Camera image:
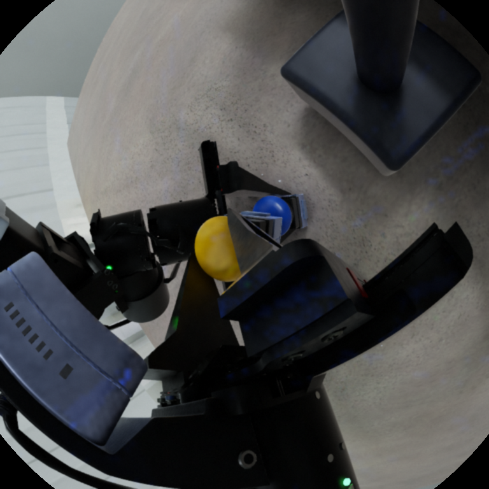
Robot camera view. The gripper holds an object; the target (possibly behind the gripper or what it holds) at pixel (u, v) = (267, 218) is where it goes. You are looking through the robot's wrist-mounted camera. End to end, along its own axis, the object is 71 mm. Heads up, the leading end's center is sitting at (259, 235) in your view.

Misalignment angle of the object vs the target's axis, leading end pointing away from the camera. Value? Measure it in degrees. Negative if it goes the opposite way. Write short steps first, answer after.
Leading end at (259, 235)
50 mm back along its center line: (231, 246)
If it were straight, that would be at (225, 250)
The difference has a component of 6.9 px closer to the camera
At about 1.17 px/mm, that's 6.9 / 1.17 = 5.9 mm
Its back end leans asin(5.9 / 50) = 7° that way, so its leading end points farther from the camera
Answer: 7
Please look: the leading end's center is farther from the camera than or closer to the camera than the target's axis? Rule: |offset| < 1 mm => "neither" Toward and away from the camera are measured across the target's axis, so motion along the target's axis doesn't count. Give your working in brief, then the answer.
Leading end at (259, 235), target at (267, 218)
Gap along the axis ≈ 15.7 mm
Pushed straight on, it lands at (267, 232)
Its miss has a component of 5.0 px farther from the camera
Scale that way ≈ 0.96 px/mm
Offset = 5.0 / 0.96 = 5.2 mm
Answer: Farther
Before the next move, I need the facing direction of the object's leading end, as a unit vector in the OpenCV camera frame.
[0.43, -0.18, 0.89]
